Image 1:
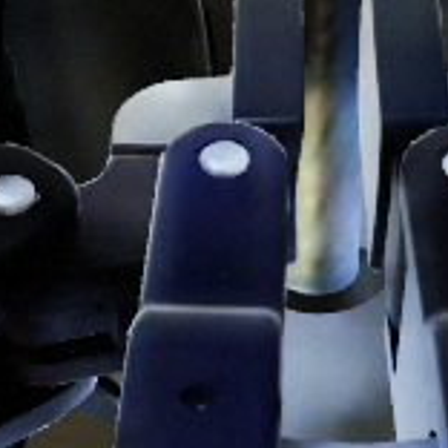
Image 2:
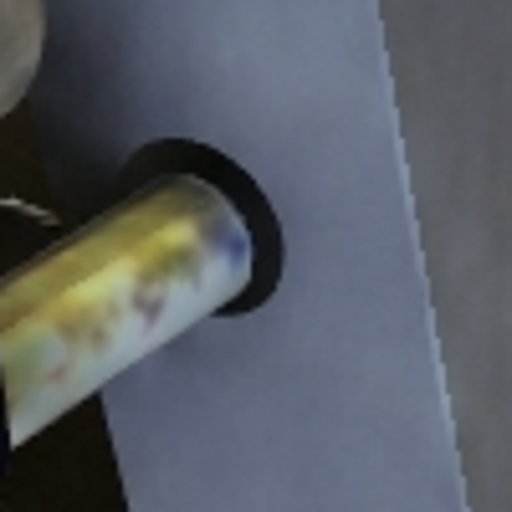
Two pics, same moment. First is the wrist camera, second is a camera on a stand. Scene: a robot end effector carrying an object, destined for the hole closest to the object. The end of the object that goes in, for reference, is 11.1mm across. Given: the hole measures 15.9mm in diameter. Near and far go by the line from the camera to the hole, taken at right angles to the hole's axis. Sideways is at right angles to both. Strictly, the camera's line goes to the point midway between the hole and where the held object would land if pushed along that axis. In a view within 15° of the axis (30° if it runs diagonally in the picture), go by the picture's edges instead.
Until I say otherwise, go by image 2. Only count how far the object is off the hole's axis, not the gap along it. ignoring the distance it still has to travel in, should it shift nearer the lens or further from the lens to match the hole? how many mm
further from the lens, 1.6 mm

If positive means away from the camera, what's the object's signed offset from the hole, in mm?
-1.6 mm

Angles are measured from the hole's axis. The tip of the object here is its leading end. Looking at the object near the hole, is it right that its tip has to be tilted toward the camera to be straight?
No

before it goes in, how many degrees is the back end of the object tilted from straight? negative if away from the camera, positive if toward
-8°

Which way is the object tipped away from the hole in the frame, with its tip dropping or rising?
dropping
